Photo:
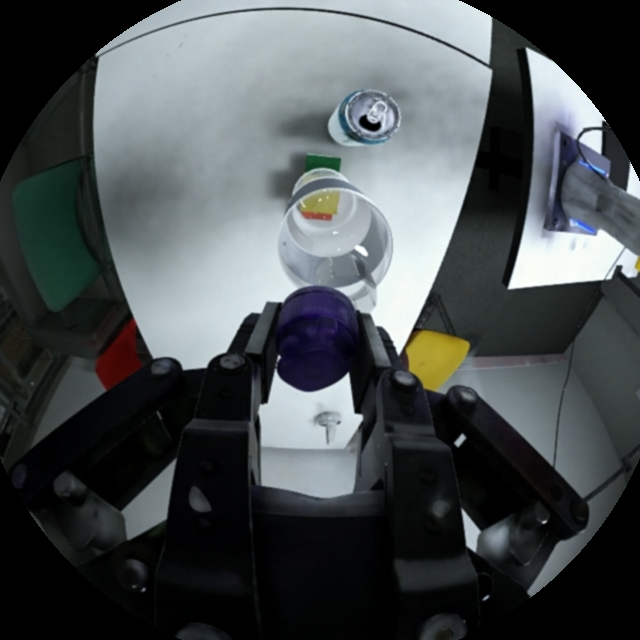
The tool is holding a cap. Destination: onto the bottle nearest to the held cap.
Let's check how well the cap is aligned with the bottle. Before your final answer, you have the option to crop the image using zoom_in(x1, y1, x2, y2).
zoom_in(240, 250, 440, 450)
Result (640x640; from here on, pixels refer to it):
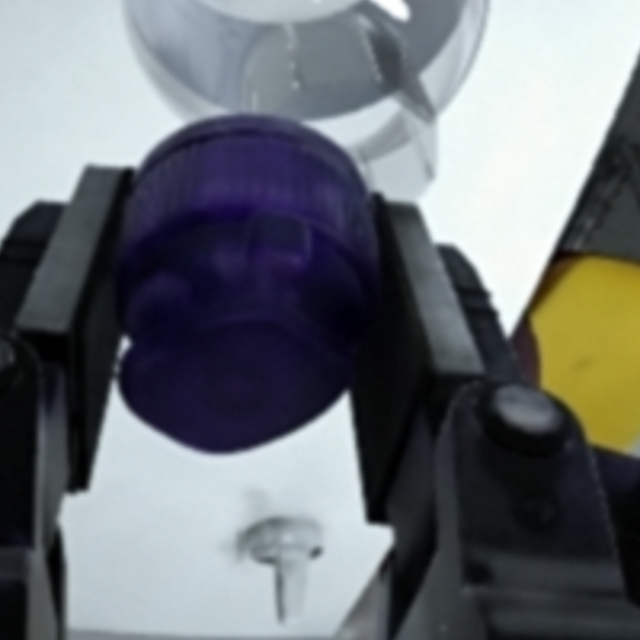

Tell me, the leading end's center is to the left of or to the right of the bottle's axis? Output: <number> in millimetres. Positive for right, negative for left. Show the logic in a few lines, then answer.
Leading end at (248, 218), bottle at (344, 163)
Gap along the axis ≈ 5.4 mm
Pushed straight on, it lands at (247, 192)
Its miss has a component of 100.1 px left
Scale that way ≈ 7.52 px/mm
Offset = 100.1 / 7.52 = 13.3 mm
Final answer: -13.3

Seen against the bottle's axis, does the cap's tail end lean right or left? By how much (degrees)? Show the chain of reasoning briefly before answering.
Leading end at (248, 218)
20 mm back along its center line: (242, 334)
If it were straight, that would be at (254, 335)
The difference has a component of 11.1 px left
At about 9.06 px/mm, that's 11.1 / 9.06 = 1.2 mm
Its tail end leans asin(1.2 / 20) = 3° that way, so its leading end points right
Final answer: left, 3°

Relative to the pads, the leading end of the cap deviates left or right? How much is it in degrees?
0°

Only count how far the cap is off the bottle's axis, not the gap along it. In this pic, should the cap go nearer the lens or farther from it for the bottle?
Nearer

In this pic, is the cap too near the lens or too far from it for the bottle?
Too far
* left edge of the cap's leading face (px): (127, 229)
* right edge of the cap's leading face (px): (374, 207)
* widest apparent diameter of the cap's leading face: 245 px
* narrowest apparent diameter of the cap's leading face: 194 px
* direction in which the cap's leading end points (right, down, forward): [0.03, -0.64, 0.77]
